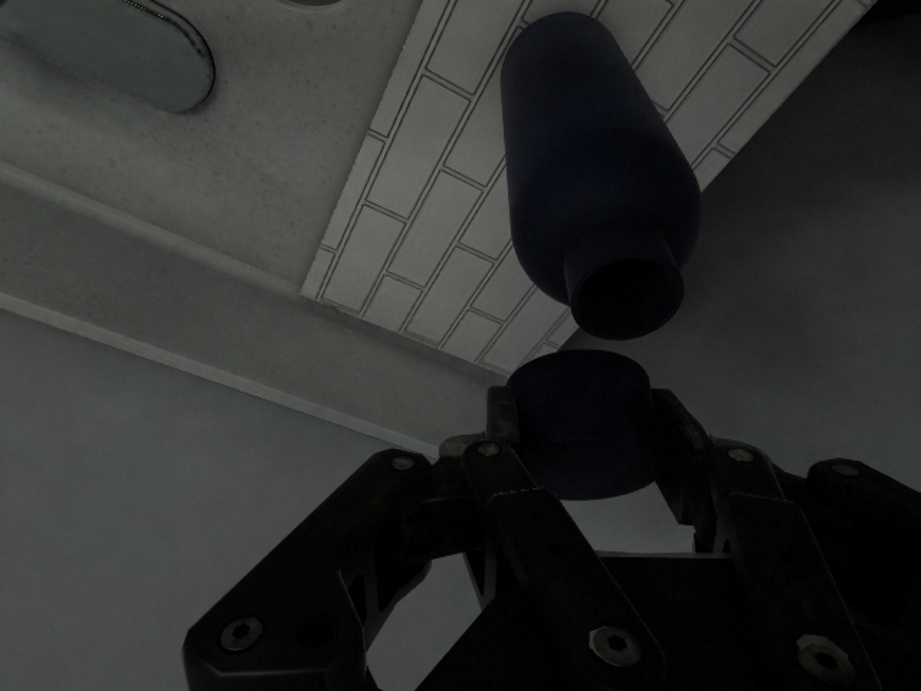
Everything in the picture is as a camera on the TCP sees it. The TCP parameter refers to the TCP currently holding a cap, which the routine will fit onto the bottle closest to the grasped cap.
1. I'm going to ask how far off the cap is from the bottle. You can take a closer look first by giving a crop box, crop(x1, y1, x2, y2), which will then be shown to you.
crop(410, 190, 770, 550)
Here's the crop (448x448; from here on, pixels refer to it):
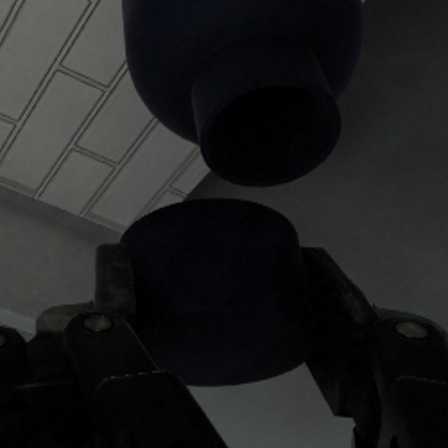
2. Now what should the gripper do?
Tilt the cap's back end 4° right and 11° to the near side, pivoting on its leading end. Shift the cap 21.2 mm right and 2.1 mm to the near side. Then push it straight on.
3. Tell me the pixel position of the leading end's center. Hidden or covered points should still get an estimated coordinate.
x=205, y=246
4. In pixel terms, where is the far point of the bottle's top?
x=278, y=185
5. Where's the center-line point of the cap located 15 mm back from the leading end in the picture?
x=211, y=302
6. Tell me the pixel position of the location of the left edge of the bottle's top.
x=200, y=152
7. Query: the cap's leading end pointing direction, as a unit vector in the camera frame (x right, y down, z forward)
[0.03, -0.81, 0.58]
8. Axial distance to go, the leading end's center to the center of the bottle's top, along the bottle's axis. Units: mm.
31.6 mm
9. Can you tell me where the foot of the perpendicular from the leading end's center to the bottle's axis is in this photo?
x=295, y=222
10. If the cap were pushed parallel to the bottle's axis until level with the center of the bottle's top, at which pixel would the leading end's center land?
x=191, y=160
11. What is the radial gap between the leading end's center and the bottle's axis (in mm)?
21.3 mm
